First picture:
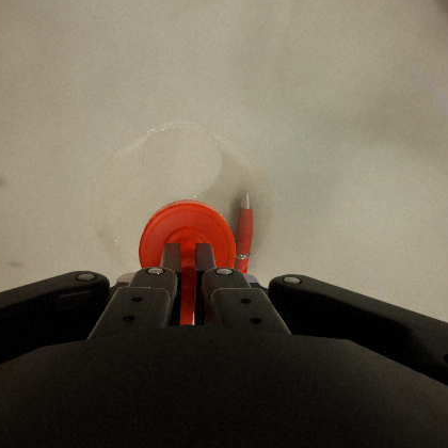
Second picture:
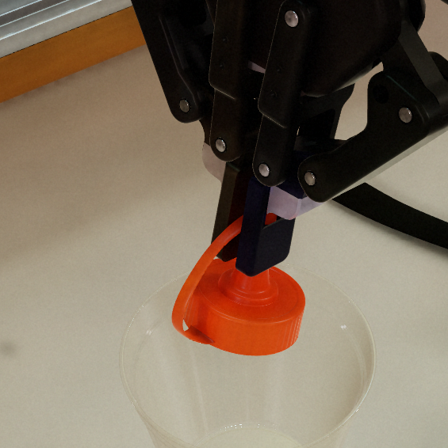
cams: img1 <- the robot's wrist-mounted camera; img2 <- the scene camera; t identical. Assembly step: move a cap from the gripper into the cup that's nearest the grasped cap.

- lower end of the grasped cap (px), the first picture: [187, 248]
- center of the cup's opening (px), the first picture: [183, 213]
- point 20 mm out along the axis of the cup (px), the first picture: [184, 233]
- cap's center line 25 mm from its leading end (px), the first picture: [187, 261]
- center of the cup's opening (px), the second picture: [247, 353]
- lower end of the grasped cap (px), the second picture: [238, 321]
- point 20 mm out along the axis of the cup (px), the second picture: [247, 316]
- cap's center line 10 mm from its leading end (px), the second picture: [244, 297]
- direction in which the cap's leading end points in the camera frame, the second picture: [-0.18, 0.85, 0.49]
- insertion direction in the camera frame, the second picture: [0.02, 0.70, 0.72]
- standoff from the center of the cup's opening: 23.3 mm
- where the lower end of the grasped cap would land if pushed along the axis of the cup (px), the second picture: [239, 363]
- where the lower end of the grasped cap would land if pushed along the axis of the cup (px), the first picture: [185, 223]
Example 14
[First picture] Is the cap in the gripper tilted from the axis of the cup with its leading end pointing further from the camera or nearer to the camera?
further
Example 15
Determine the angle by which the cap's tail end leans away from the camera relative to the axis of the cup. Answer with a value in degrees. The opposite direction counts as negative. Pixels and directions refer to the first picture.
-19
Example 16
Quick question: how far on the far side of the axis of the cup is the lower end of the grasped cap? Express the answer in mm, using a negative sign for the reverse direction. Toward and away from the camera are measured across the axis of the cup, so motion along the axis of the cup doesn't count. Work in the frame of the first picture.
5.5
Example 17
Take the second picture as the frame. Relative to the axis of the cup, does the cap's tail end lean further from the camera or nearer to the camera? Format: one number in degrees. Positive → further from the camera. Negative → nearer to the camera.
16
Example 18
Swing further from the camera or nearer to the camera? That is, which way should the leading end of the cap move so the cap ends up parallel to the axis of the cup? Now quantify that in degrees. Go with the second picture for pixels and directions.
further, 16°
